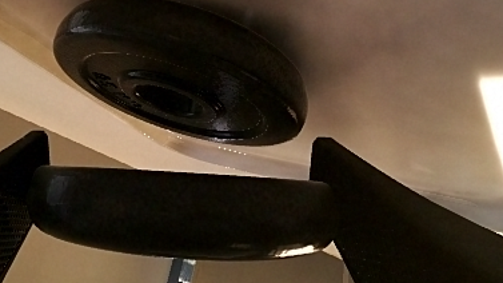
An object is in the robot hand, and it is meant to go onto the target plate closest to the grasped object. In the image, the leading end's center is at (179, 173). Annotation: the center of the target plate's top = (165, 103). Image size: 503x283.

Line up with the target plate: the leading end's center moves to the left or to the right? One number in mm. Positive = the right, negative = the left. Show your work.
Leading end at (179, 173), target plate at (165, 103)
Gap along the axis ≈ 20.5 mm
Pushed straight on, it lands at (195, 115)
Its miss has a component of 32.3 px to the right
Scale that way ≈ 2.72 px/mm
Offset = 32.3 / 2.72 = 11.9 mm
Answer: -11.9
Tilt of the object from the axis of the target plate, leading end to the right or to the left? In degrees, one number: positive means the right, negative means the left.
-15
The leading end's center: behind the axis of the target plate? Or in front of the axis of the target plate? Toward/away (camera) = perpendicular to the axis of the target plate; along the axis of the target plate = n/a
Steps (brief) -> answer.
Leading end at (179, 173), target plate at (165, 103)
Gap along the axis ≈ 20.5 mm
Pushed straight on, it lands at (195, 115)
Its miss has a component of 2.2 px away from the viewer
Scale that way ≈ 0.76 px/mm
Offset = 2.2 / 0.76 = 2.9 mm
Answer: behind
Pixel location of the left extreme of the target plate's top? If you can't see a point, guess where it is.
(56, 65)
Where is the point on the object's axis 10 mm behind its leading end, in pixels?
(178, 207)
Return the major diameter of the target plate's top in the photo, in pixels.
255
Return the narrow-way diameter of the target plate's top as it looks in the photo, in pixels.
77
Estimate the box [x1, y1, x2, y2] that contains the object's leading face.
[38, 164, 328, 182]
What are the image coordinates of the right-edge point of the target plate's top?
(286, 144)
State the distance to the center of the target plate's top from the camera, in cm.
12.1 cm
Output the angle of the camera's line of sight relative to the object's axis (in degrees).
89
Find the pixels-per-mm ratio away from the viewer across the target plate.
0.8
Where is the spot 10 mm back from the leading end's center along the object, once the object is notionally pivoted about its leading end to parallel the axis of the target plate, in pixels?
(170, 205)
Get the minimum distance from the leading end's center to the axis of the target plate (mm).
12.2
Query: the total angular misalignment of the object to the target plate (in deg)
16
